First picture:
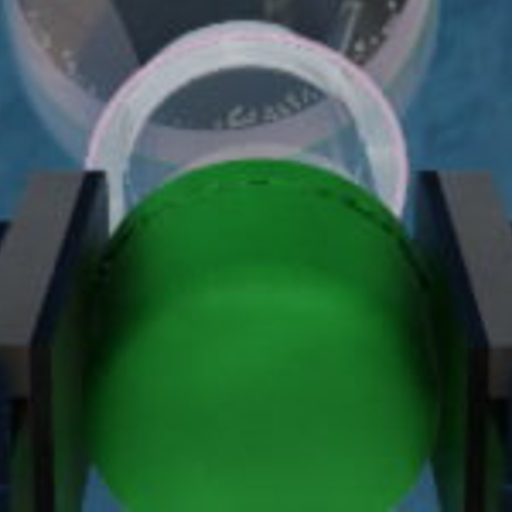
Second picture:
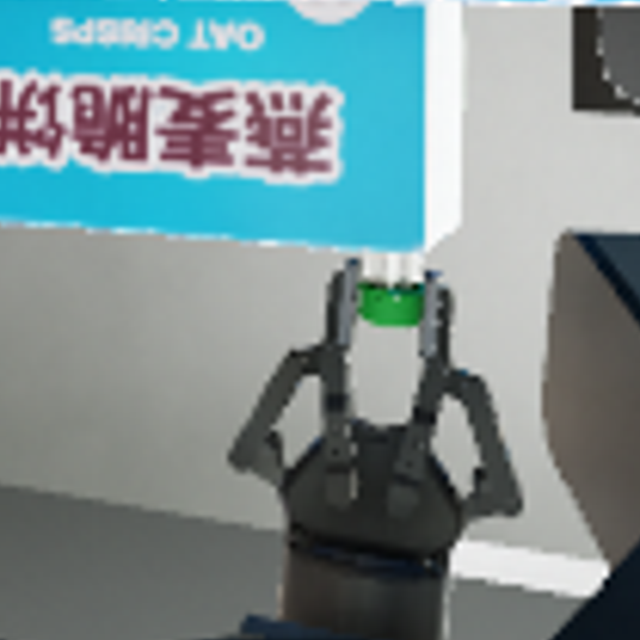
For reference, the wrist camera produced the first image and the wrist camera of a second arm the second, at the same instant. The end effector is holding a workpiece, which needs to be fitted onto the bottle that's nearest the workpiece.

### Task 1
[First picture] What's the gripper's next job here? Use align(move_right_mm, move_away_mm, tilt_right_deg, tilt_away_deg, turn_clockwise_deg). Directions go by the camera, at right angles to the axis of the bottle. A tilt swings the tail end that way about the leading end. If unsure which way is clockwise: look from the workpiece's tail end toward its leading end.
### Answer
align(0.2, -2.4, 4, -4, 0)
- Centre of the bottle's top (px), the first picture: (258, 267)
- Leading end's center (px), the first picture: (260, 302)
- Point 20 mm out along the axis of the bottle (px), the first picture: (275, 397)
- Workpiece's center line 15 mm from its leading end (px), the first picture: (260, 414)
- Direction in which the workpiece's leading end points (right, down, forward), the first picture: [-0.01, -0.34, 0.94]
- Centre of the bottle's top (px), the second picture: (391, 280)
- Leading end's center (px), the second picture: (392, 283)
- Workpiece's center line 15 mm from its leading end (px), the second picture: (389, 315)
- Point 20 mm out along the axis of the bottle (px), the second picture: (391, 324)
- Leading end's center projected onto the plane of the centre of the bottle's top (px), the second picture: (392, 279)
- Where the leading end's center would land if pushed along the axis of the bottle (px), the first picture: (258, 290)
